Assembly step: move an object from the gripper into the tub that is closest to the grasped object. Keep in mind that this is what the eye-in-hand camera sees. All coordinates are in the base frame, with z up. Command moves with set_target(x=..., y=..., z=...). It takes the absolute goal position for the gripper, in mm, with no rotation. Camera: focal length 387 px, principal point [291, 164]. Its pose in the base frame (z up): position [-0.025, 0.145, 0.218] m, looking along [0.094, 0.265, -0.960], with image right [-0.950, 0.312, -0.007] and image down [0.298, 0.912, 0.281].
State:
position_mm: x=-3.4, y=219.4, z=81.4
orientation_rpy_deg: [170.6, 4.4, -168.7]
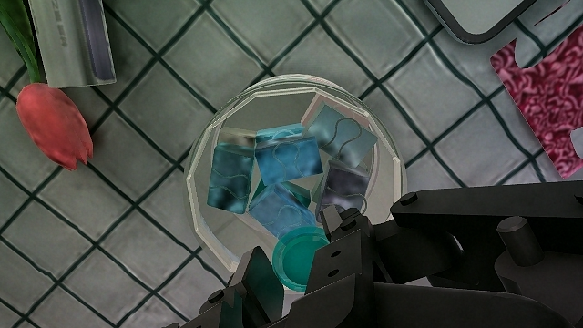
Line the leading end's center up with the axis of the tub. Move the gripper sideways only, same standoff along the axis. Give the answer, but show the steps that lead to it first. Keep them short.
Now at x=-3.4, y=219.4, z=81.4
Move by x=-1.8, y=-21.6, z=0.0
x: -3.4 - 1.8 = -5.2
y: 219.4 - 21.6 = 197.8
z: 81.4 + 0.0 = 81.4
Answer: set_target(x=-5.2, y=197.8, z=81.4)
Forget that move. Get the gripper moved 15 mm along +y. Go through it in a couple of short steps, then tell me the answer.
Now at x=-3.4, y=219.4, z=81.4
Move by x=0.0, y=15.0, z=0.0
x: -3.4 + 0.0 = -3.4
y: 219.4 + 15.0 = 234.4
z: 81.4 + 0.0 = 81.4
Answer: set_target(x=-3.4, y=234.4, z=81.4)
